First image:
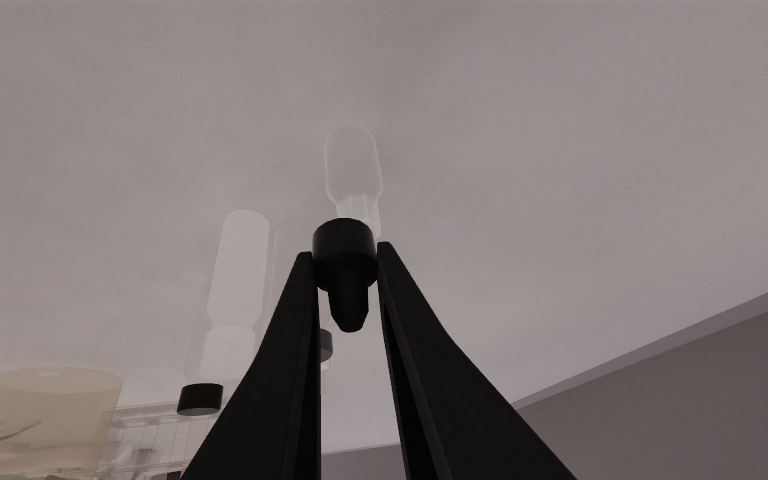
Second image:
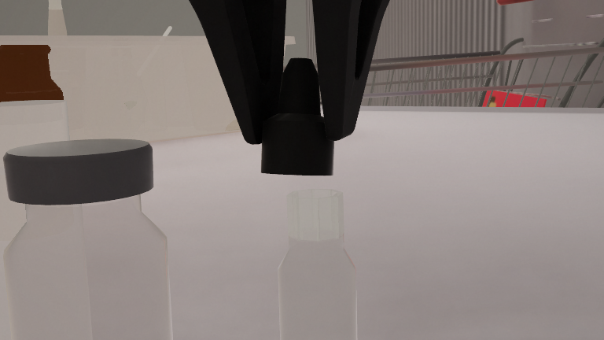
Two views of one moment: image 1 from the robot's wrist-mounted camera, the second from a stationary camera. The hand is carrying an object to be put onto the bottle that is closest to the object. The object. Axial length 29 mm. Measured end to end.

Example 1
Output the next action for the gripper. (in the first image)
Swing the object's tail end 9° farther from the camera, pivoting on its leading end. Shift the object 5.2 mm right and 2.4 mm farther from the camera. Then slide it straight on.
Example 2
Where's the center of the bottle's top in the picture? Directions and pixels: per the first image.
(359, 232)
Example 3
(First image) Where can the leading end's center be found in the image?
(343, 240)
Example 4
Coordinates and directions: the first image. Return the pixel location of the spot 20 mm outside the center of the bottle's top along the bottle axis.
(366, 289)
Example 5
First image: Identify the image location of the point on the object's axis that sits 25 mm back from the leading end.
(348, 311)
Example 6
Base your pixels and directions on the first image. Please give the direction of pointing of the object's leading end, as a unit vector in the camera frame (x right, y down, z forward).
[-0.14, -0.70, 0.70]
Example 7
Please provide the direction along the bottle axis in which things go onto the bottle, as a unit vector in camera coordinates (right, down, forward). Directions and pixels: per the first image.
[-0.13, -0.80, 0.58]
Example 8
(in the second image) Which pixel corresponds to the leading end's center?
(296, 174)
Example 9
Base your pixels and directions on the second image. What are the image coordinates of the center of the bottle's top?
(314, 193)
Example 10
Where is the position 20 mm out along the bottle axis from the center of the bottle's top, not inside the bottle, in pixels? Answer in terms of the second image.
(312, 113)
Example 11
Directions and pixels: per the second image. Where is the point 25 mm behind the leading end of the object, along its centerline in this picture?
(299, 75)
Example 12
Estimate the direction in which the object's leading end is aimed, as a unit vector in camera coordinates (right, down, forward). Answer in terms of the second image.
[-0.02, 1.00, 0.02]
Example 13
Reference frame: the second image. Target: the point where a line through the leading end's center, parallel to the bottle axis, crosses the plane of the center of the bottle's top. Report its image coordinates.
(297, 191)
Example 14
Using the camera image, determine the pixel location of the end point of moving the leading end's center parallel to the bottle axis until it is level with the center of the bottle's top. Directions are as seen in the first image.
(342, 229)
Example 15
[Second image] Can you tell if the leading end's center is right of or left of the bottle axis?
left
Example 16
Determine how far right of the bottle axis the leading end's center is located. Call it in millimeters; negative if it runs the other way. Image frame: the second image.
-4.3
